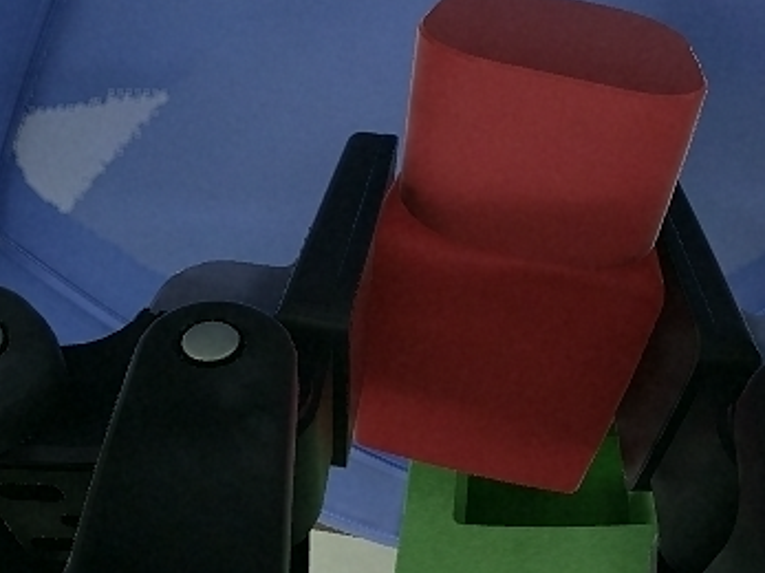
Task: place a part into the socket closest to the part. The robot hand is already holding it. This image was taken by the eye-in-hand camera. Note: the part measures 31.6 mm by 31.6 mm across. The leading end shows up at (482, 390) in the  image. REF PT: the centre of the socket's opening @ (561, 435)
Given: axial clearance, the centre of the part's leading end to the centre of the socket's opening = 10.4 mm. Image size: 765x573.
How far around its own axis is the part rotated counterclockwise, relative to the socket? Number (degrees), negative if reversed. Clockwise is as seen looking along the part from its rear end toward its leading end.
-7

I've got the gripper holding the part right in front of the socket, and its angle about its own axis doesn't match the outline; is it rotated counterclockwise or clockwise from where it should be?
It's rotated 7° clockwise from where it should be.

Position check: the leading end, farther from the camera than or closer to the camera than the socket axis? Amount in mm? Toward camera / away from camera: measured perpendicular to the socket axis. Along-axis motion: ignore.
1.5 mm farther

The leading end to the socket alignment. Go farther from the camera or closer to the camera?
closer

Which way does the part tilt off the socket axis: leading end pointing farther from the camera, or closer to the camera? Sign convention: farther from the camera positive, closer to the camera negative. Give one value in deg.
-8

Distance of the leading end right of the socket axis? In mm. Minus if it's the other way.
-12.8

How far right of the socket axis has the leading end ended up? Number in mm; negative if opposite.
-12.8

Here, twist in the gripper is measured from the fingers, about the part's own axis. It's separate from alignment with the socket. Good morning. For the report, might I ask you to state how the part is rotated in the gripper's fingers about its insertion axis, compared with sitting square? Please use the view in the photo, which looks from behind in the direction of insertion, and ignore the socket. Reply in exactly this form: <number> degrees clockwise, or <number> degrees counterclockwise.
7 degrees clockwise
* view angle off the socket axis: 28°
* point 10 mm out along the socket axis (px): (566, 404)
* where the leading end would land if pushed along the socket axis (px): (483, 422)
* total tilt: 12°
